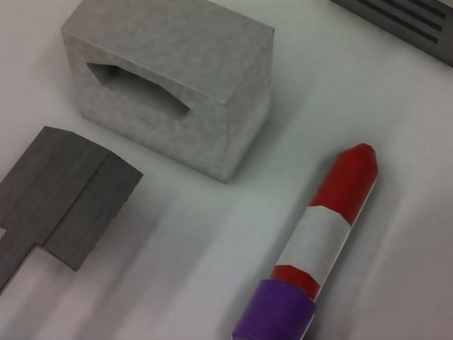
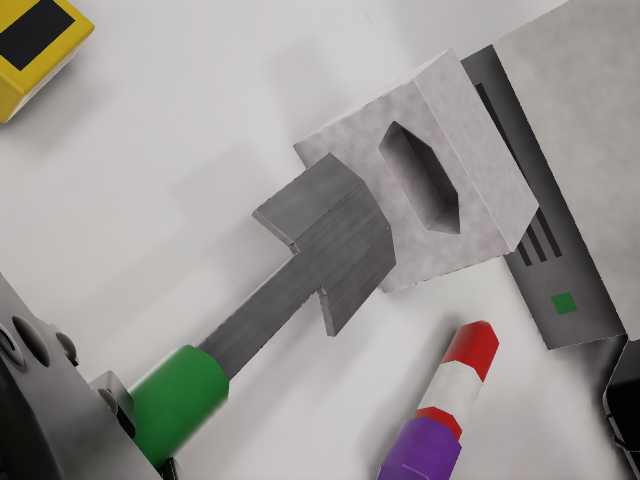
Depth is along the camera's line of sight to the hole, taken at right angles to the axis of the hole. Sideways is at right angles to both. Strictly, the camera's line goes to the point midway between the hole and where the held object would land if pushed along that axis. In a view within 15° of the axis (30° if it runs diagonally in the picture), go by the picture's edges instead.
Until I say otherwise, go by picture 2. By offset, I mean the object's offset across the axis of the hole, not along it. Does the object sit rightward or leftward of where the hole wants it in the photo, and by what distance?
Leftward, 8 mm

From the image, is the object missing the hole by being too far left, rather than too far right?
Yes

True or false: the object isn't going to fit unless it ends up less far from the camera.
True

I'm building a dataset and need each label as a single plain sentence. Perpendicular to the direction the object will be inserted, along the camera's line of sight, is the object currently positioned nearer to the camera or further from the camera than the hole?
It is positioned further from the camera.

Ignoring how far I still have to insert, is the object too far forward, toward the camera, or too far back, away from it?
It's too far back.
